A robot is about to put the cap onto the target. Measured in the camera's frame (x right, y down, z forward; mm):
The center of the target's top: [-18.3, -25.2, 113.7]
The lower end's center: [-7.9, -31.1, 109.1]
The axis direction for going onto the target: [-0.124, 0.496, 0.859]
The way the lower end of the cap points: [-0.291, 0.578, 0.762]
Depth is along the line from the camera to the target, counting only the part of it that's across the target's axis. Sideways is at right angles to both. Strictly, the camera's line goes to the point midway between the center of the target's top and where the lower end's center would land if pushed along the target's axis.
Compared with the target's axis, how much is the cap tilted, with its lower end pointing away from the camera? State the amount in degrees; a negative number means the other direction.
-7

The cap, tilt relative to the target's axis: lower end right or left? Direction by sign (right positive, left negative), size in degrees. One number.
-10

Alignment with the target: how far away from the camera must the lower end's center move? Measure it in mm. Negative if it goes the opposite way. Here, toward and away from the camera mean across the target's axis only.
-2.5

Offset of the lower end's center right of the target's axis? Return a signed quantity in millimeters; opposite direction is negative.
9.6
